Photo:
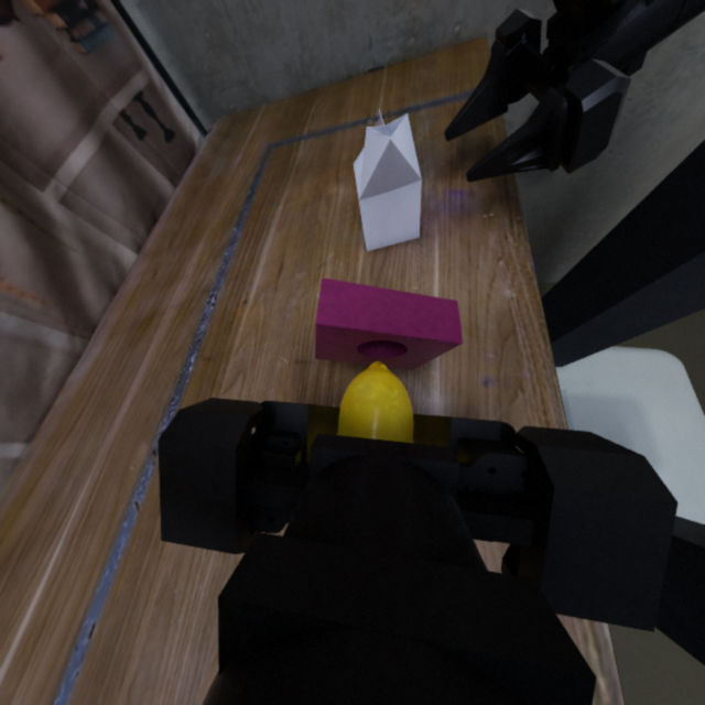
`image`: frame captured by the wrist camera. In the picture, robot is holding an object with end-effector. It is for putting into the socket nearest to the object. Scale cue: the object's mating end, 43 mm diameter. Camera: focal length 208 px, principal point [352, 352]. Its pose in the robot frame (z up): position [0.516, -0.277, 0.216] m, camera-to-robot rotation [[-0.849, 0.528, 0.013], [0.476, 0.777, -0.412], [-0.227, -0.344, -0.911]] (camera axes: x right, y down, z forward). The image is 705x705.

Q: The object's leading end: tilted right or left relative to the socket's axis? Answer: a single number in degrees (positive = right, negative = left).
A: +1

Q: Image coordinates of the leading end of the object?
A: [378, 361]

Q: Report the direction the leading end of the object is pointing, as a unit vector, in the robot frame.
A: [-0.57, -0.82, 0.03]

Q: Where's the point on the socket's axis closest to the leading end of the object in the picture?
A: [381, 362]

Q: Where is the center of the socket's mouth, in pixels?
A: [381, 350]

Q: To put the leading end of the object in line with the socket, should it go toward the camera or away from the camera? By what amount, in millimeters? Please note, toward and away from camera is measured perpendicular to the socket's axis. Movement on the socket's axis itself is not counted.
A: Hard to tell from this view: probably between 5.0 mm toward and 7.0 mm away. I'd look again from closer, or from another side.

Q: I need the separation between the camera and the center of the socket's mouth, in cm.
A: 18.8 cm

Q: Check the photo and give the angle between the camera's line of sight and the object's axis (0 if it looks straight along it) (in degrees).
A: 74°

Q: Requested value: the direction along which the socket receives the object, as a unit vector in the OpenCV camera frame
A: [0.06, -0.94, 0.34]

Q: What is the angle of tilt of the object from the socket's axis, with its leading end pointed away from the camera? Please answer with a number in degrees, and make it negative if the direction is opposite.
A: -2

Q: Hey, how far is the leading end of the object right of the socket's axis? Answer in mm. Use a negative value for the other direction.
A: -2.9

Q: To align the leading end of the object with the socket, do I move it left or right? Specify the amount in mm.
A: right, 2.9 mm

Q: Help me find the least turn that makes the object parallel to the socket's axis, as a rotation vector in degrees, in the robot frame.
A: [1, -1, 2]

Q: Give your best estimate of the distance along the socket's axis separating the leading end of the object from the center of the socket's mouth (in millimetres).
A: 11.6 mm

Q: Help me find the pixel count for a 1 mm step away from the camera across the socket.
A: 0.4

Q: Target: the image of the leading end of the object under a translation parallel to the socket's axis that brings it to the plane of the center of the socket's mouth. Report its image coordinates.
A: [378, 348]

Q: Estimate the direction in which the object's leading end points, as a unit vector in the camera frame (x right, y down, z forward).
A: [0.08, -0.95, 0.31]

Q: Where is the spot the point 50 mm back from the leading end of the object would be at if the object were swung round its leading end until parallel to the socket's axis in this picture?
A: [376, 422]

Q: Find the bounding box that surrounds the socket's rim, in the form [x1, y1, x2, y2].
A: [357, 340, 407, 358]

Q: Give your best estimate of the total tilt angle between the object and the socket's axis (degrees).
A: 2°
